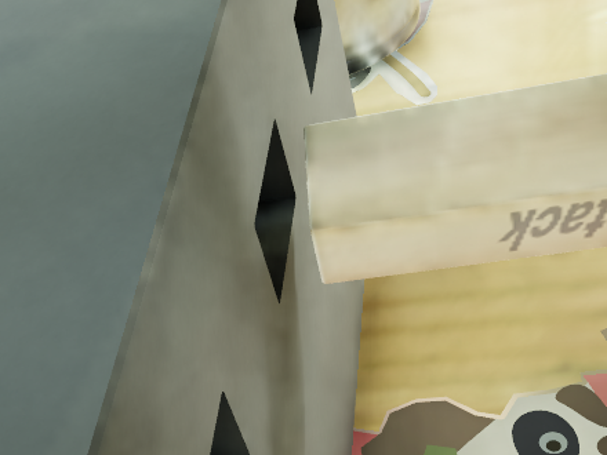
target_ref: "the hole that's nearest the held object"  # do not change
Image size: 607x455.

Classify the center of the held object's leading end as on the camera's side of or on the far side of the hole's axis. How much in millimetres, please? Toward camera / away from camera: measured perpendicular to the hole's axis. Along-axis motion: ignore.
Camera's side, 0.1 mm
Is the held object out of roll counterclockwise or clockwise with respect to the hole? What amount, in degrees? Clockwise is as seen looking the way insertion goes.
Counterclockwise, 7 deg
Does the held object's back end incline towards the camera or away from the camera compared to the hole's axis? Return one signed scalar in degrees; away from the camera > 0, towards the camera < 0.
+7
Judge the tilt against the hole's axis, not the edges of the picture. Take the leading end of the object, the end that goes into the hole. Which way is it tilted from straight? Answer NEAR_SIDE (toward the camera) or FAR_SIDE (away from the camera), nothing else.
NEAR_SIDE
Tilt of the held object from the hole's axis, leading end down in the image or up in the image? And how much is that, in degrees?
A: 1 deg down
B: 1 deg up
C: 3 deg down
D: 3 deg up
C
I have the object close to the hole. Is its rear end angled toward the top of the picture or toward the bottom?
Top
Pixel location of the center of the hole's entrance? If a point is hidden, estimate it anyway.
(277, 209)
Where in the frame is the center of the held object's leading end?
(312, 204)
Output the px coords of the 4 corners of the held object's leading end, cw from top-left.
(302, 124), (314, 182), (322, 286), (309, 230)
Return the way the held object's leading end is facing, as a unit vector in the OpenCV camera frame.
[-0.96, 0.13, 0.24]
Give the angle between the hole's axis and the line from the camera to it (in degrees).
77 deg
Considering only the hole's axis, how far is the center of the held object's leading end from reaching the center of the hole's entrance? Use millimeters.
6.1 mm
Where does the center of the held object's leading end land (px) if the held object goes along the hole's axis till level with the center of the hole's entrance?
(276, 208)
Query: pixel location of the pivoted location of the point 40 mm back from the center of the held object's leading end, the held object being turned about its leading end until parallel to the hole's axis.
(573, 177)
